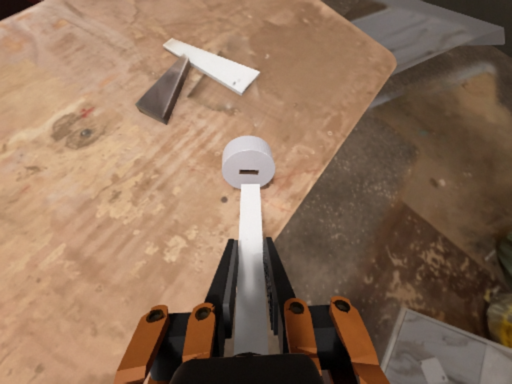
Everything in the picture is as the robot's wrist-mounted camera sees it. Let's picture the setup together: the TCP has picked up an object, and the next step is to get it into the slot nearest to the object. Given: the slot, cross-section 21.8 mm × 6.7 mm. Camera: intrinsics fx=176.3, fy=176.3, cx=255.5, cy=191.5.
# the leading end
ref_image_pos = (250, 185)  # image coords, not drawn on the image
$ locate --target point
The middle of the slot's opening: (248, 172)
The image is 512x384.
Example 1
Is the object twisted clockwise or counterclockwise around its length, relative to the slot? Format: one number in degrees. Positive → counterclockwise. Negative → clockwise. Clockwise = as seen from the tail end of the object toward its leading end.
8
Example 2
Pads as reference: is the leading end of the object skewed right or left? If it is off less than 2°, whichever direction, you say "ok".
ok
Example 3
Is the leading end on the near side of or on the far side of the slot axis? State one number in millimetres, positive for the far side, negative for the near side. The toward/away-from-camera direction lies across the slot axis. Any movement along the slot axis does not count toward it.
-0.6
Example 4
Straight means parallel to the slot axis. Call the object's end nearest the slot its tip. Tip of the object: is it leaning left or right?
Right.
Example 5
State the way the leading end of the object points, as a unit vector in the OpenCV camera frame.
[-0.02, -0.75, 0.66]
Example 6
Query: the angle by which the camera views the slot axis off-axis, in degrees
43°
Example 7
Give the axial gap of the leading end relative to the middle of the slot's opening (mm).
24.0 mm
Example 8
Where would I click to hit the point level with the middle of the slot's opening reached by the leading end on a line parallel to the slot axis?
(249, 171)
